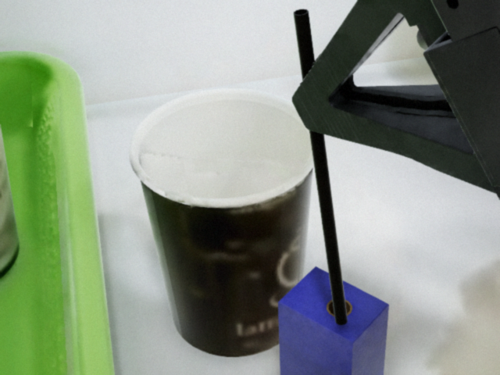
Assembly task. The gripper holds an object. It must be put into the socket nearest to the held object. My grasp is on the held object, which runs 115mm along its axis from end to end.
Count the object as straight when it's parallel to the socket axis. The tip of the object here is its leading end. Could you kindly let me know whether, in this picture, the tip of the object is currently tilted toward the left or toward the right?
The tip is tilted toward the right.

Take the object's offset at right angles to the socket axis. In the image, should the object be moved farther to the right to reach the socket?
No

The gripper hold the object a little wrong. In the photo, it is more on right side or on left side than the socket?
Right side

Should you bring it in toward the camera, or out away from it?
Out away from it

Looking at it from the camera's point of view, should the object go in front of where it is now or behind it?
behind

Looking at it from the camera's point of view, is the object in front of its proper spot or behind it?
front

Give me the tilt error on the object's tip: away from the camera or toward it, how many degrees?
Toward the camera, 5°
